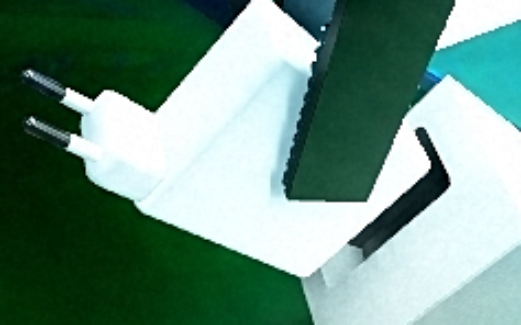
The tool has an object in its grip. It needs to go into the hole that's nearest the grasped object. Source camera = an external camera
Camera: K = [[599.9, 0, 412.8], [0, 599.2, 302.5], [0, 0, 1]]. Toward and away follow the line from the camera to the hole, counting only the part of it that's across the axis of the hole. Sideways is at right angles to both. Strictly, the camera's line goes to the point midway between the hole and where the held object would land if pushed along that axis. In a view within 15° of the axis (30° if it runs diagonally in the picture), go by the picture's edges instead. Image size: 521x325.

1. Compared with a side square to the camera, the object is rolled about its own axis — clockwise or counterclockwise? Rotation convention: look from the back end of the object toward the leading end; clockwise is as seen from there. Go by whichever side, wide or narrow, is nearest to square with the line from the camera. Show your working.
Across its leading end, its midline runs from (297, 253) to (419, 142)
Square to the camera, that would run from (312, 275) to (400, 125)
So it's rolled about 25° clockwise
Answer: Clockwise

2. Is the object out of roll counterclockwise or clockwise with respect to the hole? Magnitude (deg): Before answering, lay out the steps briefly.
Across its leading end, its midline runs from (297, 253) to (419, 142)
Matched to the hole, that would run from (295, 248) to (422, 147)
So it's rolled about 5° counterclockwise
Answer: Counterclockwise, 5 degrees

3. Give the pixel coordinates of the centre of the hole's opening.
(373, 210)

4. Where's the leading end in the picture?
(355, 201)

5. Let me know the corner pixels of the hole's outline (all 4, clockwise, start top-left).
(308, 231), (422, 122), (453, 184), (328, 291)

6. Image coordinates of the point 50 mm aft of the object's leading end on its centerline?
(235, 127)

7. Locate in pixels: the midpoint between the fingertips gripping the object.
(310, 153)

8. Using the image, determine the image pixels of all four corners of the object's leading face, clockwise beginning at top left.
(288, 228), (405, 118), (435, 169), (307, 280)

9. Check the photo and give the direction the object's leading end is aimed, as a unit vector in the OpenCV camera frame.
[0.57, 0.26, 0.78]

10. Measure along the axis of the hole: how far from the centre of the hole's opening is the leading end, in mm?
8.6 mm

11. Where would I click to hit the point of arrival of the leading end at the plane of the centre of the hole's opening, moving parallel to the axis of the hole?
(373, 208)

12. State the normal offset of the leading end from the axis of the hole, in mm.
0.8 mm
